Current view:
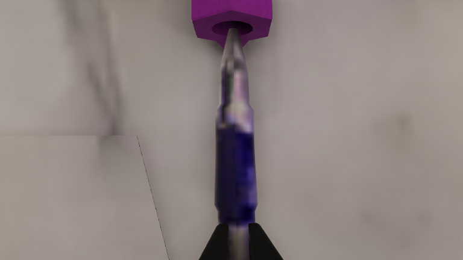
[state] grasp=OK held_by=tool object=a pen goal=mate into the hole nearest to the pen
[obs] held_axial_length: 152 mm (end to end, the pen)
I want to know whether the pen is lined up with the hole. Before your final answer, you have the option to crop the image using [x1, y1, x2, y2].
[140, 0, 340, 200]
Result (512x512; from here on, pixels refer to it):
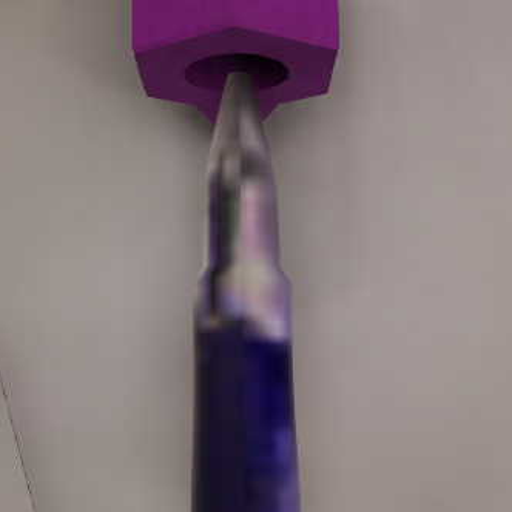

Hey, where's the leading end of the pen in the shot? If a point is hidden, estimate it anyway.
(238, 75)

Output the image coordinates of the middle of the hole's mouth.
(236, 74)

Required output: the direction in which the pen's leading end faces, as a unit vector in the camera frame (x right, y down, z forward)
[-0.02, -1.00, 0.08]

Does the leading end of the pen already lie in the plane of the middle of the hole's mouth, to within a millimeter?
yes

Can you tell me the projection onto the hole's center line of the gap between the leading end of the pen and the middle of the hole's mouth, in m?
0.0007 m

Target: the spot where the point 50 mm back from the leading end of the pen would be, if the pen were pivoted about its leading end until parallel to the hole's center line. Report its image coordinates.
(244, 483)

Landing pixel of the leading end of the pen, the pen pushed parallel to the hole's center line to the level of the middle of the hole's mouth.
(238, 69)

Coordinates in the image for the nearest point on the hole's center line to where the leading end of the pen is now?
(236, 80)

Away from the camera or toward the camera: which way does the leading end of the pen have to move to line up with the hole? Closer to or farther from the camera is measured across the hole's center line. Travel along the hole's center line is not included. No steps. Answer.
away
